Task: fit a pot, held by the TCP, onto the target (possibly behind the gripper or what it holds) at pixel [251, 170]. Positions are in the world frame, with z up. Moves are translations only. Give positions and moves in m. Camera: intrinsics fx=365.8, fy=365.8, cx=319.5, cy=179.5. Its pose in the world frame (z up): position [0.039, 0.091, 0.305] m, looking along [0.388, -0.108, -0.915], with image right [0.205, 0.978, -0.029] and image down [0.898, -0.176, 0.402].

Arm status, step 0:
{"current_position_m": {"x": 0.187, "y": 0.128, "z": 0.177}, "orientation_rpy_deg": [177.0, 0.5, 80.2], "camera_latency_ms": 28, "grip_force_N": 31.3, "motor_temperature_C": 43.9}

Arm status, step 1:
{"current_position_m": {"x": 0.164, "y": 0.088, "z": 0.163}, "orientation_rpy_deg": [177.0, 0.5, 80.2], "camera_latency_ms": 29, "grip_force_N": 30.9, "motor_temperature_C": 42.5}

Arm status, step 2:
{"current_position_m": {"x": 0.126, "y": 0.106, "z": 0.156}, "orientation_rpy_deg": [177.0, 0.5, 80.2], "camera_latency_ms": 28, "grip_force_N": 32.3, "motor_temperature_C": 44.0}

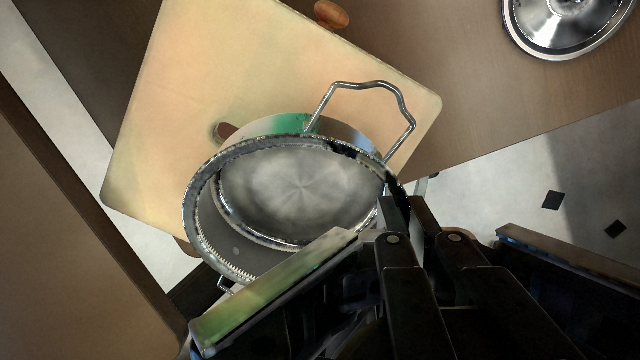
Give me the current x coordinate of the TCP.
0.126
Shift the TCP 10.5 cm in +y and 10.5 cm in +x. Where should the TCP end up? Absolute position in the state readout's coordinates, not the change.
{"x": 0.231, "y": 0.211, "z": 0.156}
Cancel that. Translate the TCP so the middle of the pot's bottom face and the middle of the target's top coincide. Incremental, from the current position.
{"x": -0.004, "y": -0.030, "z": -0.025}
